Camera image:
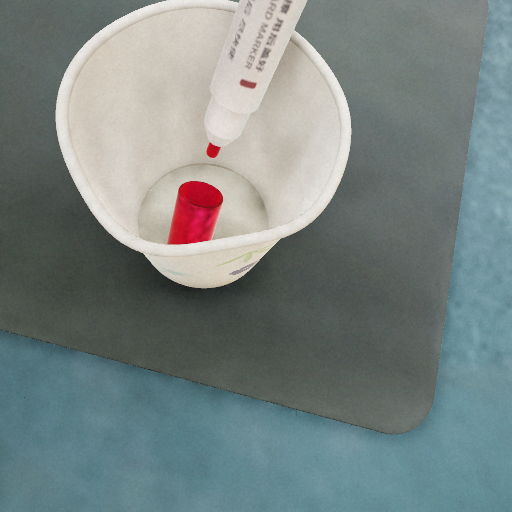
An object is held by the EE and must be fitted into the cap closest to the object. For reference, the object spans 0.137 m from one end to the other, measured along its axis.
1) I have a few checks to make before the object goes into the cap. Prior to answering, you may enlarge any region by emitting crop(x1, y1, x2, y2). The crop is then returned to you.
crop(90, 0, 320, 230)
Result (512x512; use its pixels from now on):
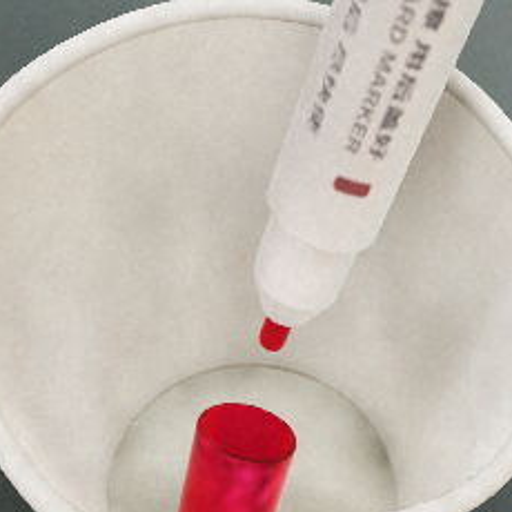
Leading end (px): (269, 346)
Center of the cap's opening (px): (247, 431)
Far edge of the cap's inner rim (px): (253, 408)
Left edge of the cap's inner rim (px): (204, 419)
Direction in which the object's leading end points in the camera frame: [-0.36, 0.53, 0.77]
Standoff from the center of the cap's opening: 15.1 mm
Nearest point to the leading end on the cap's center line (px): (269, 346)
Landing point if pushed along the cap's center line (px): (247, 430)

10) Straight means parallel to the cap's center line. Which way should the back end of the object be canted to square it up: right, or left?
It should be canted left.

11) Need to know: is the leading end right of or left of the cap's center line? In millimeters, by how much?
Left, 0.1 mm

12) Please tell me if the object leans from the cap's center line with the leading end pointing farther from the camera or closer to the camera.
Farther

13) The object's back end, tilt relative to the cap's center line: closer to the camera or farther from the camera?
Closer
